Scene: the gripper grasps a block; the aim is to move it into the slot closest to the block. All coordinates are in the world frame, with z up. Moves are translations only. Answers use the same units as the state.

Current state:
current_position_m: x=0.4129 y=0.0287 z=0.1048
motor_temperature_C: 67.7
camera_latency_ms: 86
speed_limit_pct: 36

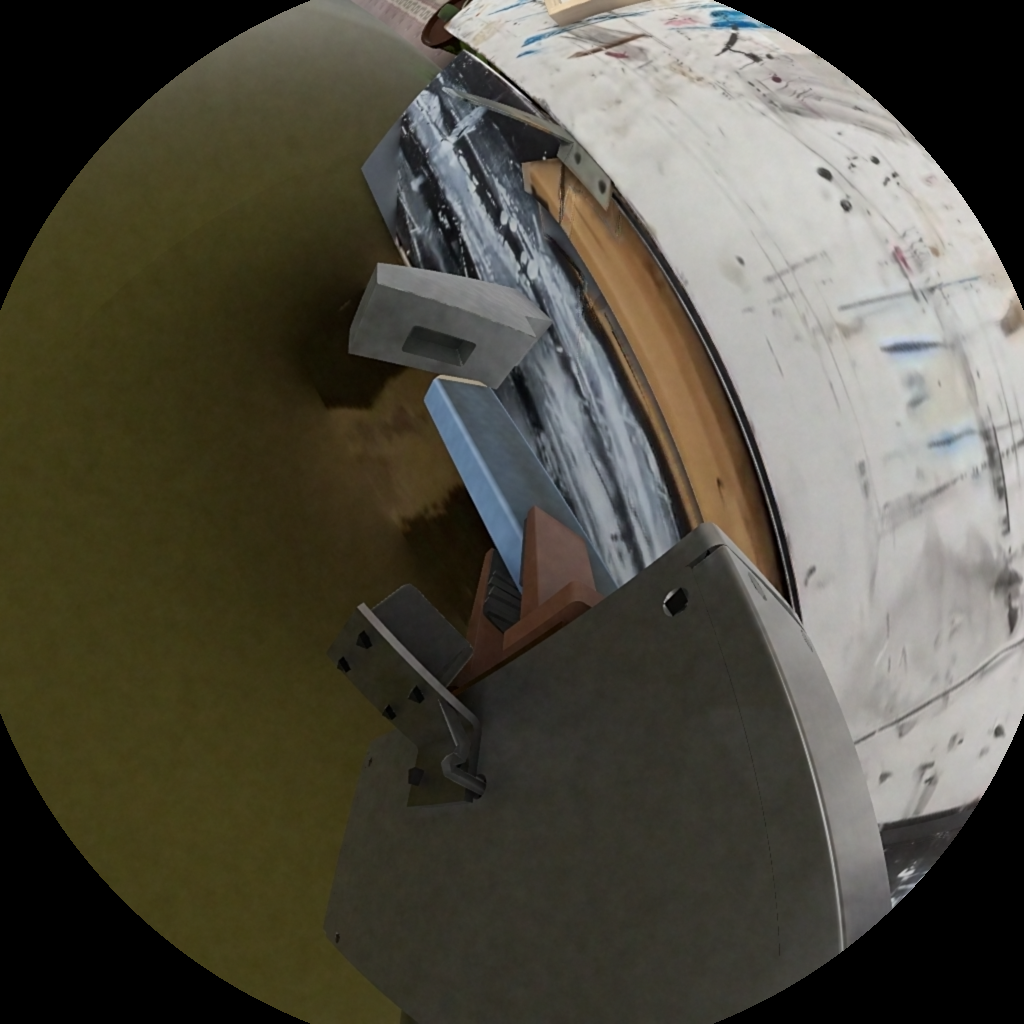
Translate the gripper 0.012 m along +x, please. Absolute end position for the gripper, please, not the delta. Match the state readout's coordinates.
x=0.4249 y=0.0287 z=0.1048
